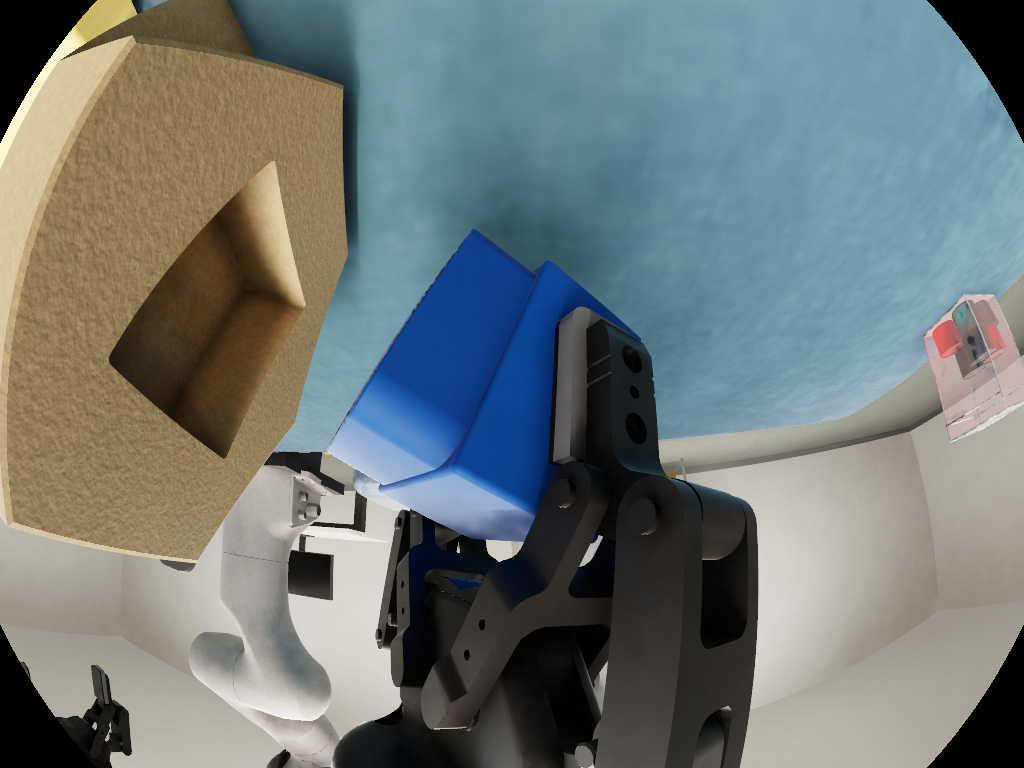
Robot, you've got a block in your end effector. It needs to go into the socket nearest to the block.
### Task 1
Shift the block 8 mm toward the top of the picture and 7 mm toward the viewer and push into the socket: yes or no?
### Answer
No. That move goes the wrong way. Swing the block's rear end 14 degrees toward the top of the picture and 13 degrees toward the viewer, pivoting on its leading end. Shift the block 8 mm toward the bottom of the picture and 7 mm toward the viewer. Then push it straight in.

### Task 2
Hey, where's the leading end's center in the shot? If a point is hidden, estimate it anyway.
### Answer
(390, 344)

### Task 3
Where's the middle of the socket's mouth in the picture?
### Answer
(234, 322)

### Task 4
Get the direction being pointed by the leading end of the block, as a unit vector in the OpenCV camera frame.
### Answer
[-0.78, -0.53, -0.32]

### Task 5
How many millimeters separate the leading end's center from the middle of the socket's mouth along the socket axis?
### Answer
45 mm

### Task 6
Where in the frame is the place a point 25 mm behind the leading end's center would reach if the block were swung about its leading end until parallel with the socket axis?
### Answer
(477, 373)

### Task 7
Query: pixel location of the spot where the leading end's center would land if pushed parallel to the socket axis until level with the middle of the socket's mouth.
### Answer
(255, 299)
